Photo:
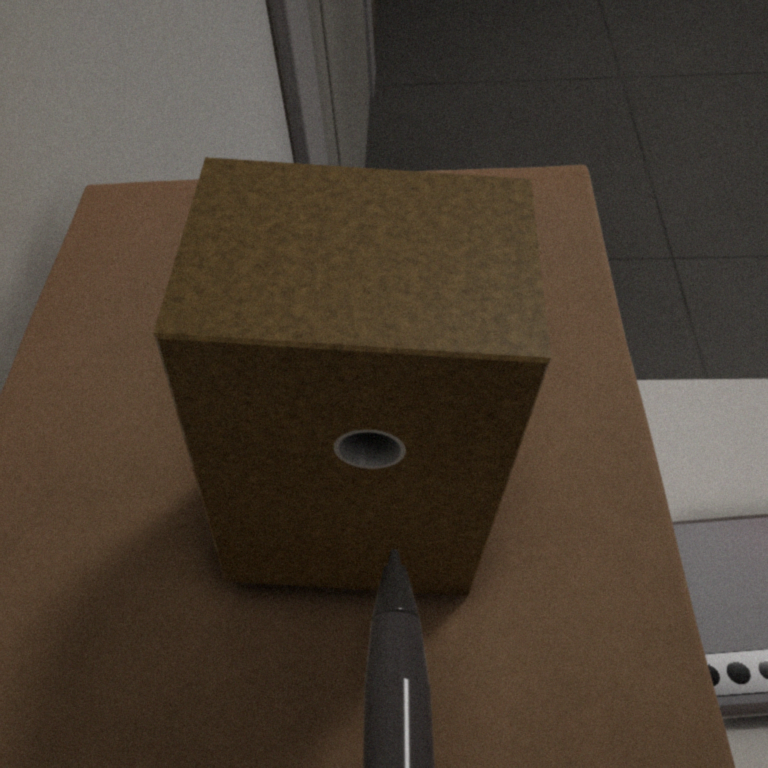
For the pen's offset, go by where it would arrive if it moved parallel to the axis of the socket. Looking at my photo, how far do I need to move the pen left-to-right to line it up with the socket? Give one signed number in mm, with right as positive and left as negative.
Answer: -5 mm
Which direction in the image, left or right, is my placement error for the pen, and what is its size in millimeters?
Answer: Right, 5 mm
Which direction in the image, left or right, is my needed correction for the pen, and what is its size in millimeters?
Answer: Left, 5 mm
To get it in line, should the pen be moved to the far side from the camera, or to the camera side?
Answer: To the camera side, 3 mm.
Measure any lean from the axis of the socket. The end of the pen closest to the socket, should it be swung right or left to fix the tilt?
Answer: It should be swung right.
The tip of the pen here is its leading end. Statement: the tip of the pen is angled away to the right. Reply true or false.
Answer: false
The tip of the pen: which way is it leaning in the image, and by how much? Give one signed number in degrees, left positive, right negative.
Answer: 3.0°
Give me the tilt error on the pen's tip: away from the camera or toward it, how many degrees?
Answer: Away from the camera, 4.9°
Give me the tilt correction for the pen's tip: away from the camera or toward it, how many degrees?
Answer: Toward the camera, 4.9°
